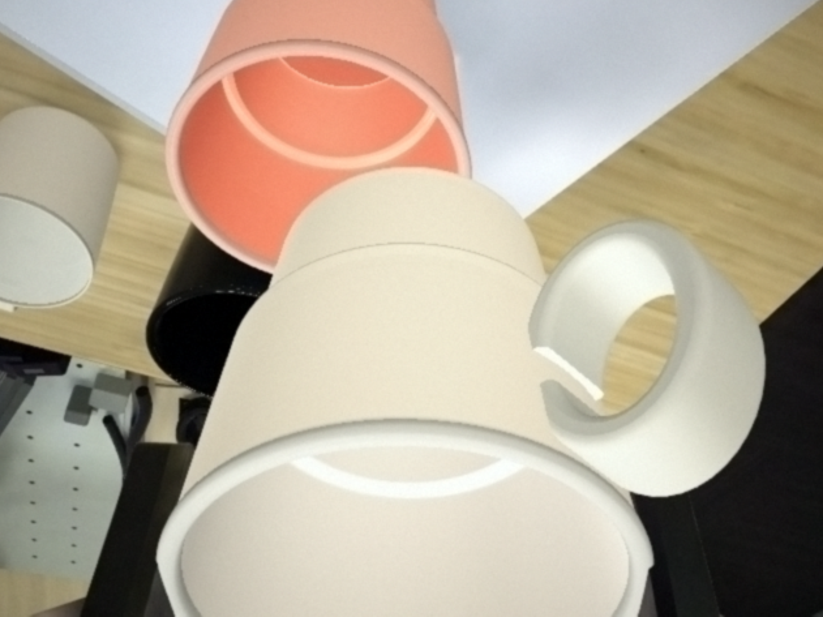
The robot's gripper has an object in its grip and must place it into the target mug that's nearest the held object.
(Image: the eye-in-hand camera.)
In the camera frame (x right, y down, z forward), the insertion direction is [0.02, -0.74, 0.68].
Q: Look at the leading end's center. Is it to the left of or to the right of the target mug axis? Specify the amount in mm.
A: right, 19.1 mm
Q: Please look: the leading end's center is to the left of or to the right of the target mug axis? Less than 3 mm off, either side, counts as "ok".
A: right
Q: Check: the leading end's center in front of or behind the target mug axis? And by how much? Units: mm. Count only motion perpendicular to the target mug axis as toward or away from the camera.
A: in front, 3.5 mm
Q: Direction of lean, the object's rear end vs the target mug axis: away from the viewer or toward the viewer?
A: toward
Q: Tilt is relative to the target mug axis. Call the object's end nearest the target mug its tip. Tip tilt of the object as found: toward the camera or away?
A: As found, the tip is tilted 7° away from the camera.
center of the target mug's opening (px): (319, 179)
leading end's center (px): (410, 272)
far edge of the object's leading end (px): (397, 364)
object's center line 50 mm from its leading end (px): (406, 493)
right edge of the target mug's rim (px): (458, 193)
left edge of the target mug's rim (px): (177, 165)
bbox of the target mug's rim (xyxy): [176, 58, 458, 276]
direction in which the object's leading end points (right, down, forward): [0.01, -0.65, 0.76]
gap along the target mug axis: 27.5 mm
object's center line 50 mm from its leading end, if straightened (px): (401, 518)
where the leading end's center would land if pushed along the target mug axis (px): (413, 175)
